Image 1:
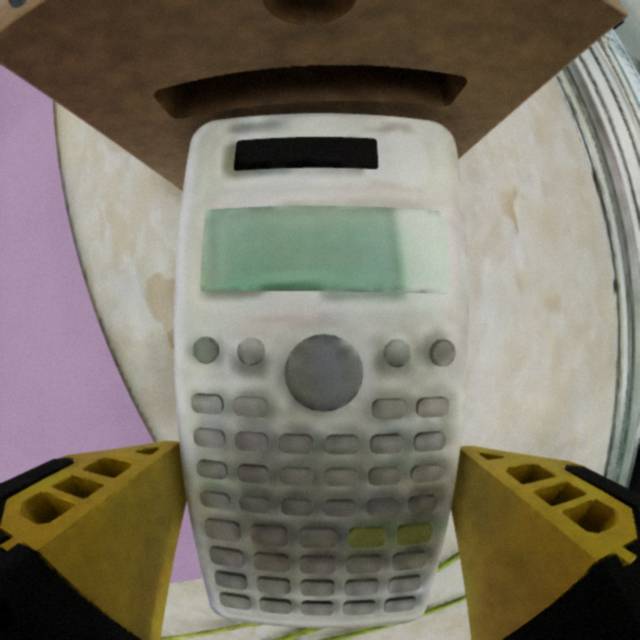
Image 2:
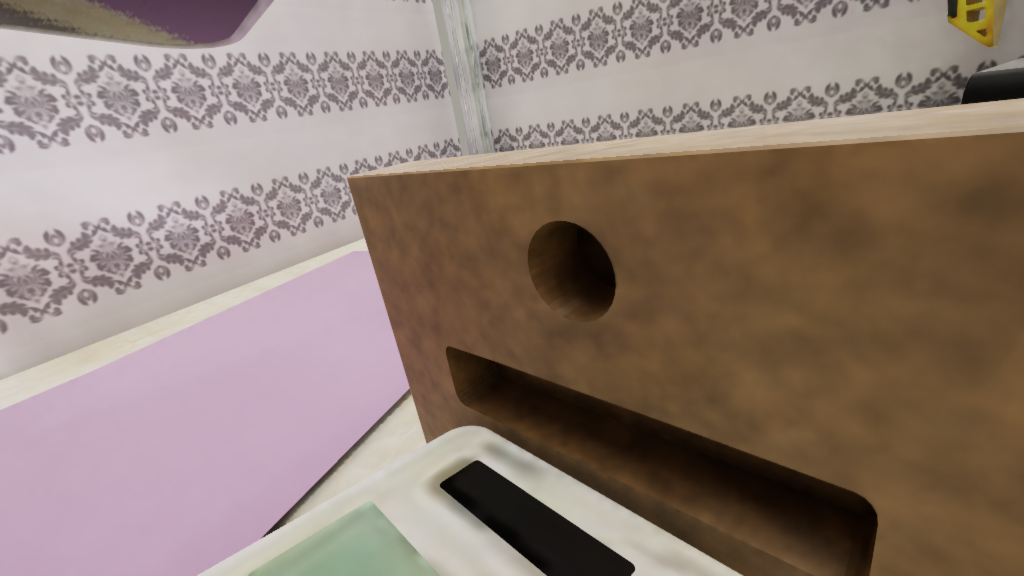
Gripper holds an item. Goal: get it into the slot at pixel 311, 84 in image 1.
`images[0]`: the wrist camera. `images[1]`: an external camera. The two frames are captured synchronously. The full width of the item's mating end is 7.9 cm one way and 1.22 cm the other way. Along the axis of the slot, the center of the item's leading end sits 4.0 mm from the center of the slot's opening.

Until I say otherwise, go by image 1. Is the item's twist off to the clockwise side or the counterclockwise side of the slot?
counterclockwise
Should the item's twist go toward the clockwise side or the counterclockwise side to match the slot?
clockwise
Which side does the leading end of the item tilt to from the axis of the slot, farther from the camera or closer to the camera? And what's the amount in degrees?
5° farther
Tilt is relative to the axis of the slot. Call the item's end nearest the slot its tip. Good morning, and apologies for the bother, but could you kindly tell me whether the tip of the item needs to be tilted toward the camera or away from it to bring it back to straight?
Toward
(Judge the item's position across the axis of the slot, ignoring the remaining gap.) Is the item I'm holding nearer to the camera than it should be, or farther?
It's farther than it should be.
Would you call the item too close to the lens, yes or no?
No
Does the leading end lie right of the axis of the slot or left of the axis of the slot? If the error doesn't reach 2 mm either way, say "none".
right
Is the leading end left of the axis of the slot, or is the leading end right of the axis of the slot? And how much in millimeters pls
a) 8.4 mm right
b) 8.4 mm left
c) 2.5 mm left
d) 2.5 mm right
d
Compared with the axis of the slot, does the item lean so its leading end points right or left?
right
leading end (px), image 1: (322, 121)
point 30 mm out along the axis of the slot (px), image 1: (317, 183)
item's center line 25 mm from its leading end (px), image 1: (322, 193)
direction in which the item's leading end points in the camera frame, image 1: [0.01, -1.00, 0.00]
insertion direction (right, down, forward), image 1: [-0.05, -0.99, -0.09]
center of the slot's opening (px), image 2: (590, 432)
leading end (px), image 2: (599, 511)
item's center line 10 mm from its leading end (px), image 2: (564, 544)
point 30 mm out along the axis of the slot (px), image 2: (473, 550)
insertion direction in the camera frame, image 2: [0.68, -0.37, 0.63]
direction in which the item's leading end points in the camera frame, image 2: [0.74, -0.28, 0.62]
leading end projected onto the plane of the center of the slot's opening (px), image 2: (611, 497)
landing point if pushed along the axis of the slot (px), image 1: (322, 110)
